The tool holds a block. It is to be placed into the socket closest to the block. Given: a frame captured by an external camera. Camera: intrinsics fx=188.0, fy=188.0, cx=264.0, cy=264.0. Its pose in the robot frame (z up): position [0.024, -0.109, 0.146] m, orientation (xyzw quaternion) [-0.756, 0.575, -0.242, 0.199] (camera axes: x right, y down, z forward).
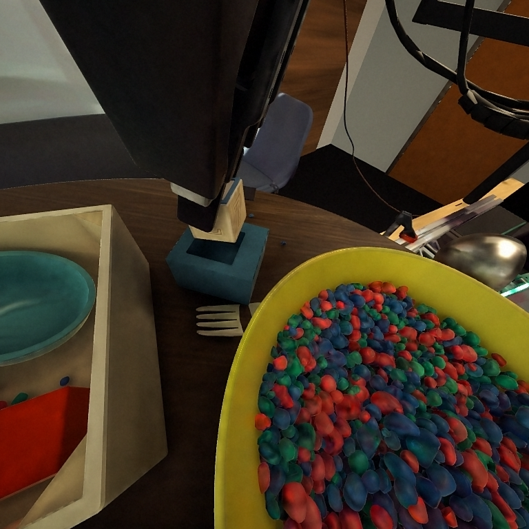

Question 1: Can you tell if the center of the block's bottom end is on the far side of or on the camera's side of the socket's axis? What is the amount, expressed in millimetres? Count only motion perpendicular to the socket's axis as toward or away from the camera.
6 mm to the far side

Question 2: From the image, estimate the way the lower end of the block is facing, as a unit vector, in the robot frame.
[-0.01, -0.17, -0.99]

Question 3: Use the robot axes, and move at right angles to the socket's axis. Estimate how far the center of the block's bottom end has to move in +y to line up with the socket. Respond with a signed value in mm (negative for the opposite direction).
+1

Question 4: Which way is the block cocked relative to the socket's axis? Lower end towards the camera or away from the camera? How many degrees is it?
4° towards

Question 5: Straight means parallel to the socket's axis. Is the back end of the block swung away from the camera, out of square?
Yes

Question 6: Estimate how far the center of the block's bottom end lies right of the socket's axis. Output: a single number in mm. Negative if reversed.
+4

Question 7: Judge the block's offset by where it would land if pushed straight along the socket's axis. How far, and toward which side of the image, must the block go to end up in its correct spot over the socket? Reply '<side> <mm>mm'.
left 4mm

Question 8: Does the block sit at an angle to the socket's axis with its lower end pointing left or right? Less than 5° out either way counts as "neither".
Right

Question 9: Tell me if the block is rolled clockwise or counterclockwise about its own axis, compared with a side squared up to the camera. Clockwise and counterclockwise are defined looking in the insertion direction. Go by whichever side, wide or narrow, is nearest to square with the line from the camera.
Clockwise

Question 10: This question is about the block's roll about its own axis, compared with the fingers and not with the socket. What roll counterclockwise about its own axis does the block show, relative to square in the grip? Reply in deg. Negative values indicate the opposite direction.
0

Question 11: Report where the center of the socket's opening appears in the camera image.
(217, 242)

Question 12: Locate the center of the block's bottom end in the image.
(221, 226)

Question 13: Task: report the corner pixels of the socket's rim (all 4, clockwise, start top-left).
(205, 222), (245, 232), (232, 265), (185, 252)

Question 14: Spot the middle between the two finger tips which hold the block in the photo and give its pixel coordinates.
(207, 208)

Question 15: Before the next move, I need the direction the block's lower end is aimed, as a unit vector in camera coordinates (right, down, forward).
[0.02, 0.62, 0.78]

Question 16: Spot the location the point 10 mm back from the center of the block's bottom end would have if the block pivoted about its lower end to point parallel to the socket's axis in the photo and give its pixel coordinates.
(220, 215)

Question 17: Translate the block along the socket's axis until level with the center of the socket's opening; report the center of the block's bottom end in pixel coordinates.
(222, 235)

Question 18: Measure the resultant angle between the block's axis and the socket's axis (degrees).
10
